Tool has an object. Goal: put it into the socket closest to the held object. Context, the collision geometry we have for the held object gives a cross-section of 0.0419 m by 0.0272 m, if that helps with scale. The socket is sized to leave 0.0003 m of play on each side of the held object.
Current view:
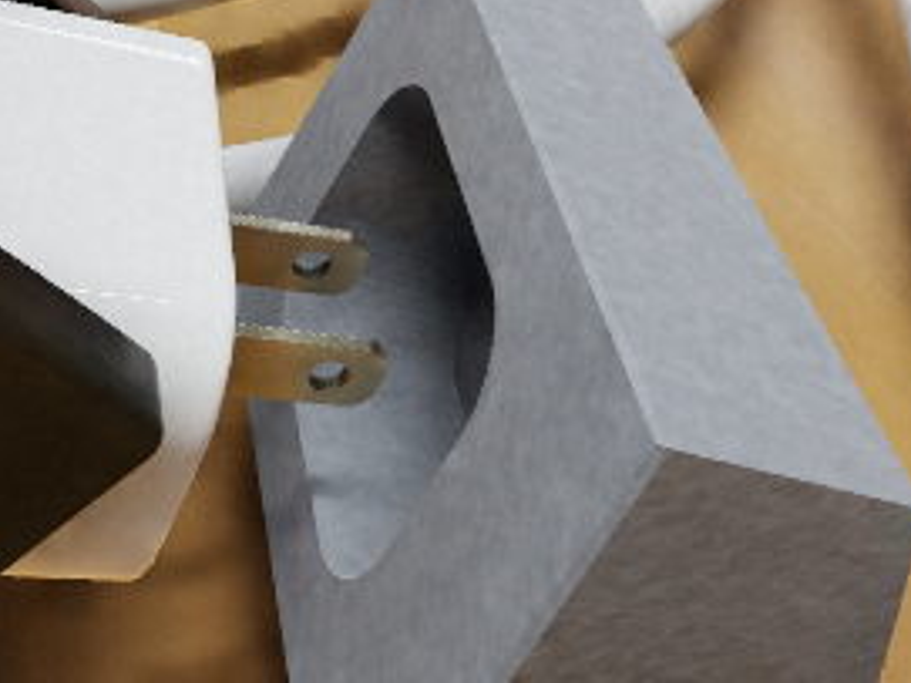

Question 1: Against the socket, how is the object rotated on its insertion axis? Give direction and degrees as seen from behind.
Clockwise 6°
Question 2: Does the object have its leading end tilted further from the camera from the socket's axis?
no
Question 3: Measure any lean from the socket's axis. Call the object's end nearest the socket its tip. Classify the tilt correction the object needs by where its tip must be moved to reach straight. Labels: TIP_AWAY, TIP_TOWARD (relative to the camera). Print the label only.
TIP_AWAY
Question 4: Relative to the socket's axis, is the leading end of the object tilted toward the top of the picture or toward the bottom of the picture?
up
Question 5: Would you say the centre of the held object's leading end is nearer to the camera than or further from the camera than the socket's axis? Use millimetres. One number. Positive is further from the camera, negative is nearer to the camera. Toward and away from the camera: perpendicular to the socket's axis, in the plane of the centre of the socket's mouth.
-0.1
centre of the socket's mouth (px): [377, 313]
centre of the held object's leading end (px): [370, 319]
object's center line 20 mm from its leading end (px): [118, 287]
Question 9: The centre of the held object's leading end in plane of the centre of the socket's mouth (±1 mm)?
yes
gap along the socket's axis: 0.4 mm
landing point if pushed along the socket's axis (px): [375, 321]
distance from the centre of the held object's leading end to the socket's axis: 0.7 mm
